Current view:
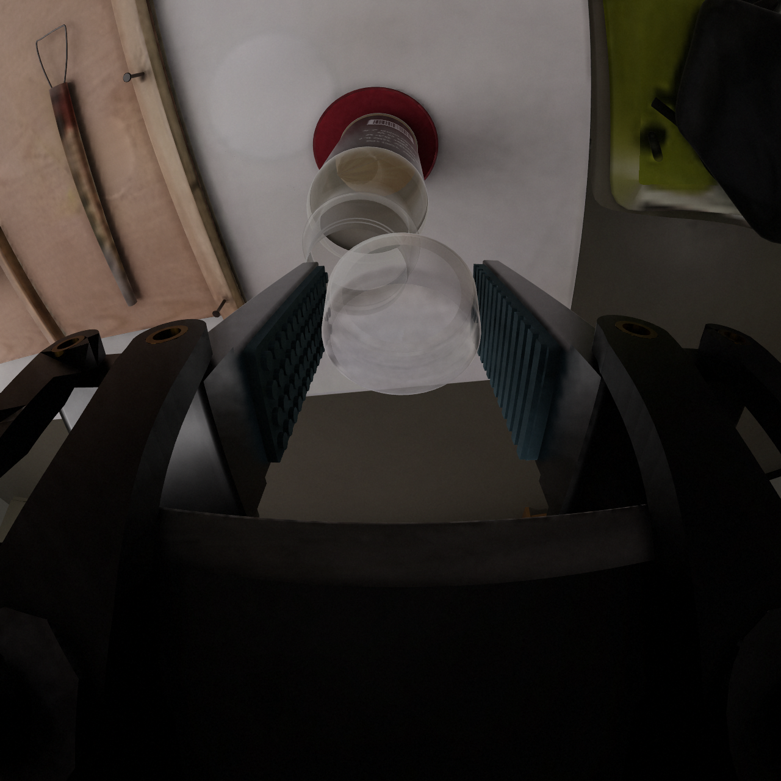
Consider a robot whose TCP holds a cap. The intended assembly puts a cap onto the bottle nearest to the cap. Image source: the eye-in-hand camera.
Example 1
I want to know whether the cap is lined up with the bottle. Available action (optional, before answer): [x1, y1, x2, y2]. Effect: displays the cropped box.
[240, 90, 530, 380]
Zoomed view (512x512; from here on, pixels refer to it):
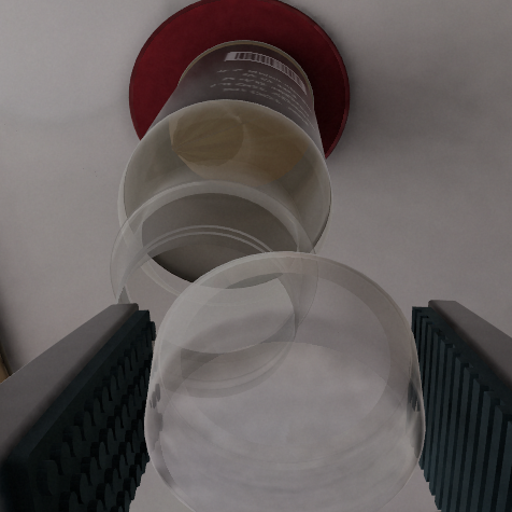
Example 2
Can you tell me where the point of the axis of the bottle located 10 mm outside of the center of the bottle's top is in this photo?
[201, 347]
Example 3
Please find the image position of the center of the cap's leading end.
[285, 366]
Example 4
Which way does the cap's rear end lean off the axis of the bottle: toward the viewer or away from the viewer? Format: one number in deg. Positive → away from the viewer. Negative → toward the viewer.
0
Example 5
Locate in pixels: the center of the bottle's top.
[206, 317]
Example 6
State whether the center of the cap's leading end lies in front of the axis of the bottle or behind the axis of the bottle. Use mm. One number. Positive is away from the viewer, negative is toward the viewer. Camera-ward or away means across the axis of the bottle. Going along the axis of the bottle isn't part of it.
-1
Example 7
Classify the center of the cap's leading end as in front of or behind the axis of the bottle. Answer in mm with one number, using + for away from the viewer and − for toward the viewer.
-1
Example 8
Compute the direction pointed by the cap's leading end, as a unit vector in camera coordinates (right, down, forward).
[0.03, -0.74, 0.67]
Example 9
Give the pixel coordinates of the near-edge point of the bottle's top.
[209, 232]
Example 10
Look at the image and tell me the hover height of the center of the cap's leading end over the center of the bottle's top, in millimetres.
16 mm
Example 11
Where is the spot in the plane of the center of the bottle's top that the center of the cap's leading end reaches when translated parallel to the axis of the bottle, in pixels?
[284, 317]
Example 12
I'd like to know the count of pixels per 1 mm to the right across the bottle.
5.5
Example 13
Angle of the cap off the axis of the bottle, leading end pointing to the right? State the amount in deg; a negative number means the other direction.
1
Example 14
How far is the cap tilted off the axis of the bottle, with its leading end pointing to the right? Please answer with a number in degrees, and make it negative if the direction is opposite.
1
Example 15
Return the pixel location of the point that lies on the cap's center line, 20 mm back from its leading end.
[284, 447]
